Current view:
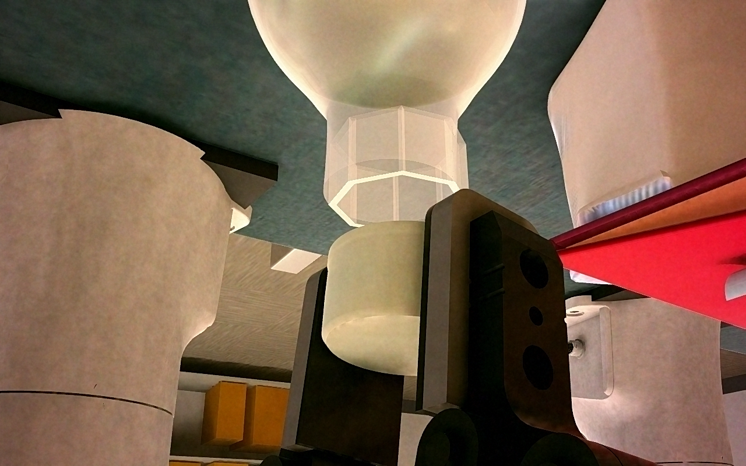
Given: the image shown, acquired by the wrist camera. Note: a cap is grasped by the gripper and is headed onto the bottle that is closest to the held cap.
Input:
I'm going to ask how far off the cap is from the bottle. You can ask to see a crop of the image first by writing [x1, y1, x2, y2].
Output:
[240, 110, 530, 400]
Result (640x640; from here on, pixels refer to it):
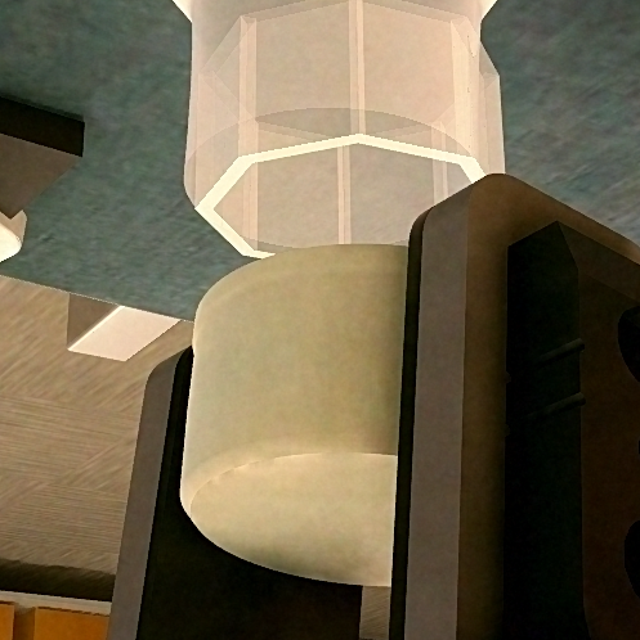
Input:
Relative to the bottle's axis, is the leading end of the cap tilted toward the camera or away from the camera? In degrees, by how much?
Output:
Away, 7°
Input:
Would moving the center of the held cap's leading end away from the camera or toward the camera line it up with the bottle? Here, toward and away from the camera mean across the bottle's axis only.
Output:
Toward
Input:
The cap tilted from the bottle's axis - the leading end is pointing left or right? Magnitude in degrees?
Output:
Right, 4°
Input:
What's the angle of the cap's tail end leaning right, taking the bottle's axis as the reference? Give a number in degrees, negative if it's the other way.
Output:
-4
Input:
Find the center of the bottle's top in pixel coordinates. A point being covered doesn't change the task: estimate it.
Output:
(351, 209)
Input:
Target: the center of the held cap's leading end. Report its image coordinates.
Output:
(378, 339)
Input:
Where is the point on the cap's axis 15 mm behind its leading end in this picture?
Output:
(368, 502)
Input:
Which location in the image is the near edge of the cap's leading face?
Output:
(379, 243)
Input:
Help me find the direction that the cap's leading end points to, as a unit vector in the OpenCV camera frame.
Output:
[0.08, -0.86, 0.50]
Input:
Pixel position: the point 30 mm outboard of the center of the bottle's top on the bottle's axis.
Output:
(357, 560)
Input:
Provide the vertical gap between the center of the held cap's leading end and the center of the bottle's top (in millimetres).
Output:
9.2 mm
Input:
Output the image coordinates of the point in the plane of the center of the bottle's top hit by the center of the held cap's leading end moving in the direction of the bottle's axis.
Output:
(375, 243)
